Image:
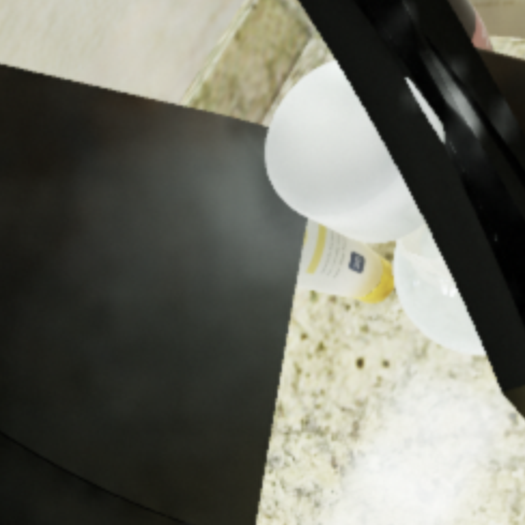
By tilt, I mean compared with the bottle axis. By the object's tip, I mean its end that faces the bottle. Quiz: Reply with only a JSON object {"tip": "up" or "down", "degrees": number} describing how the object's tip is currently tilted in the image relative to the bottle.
{"tip": "up", "degrees": 7}
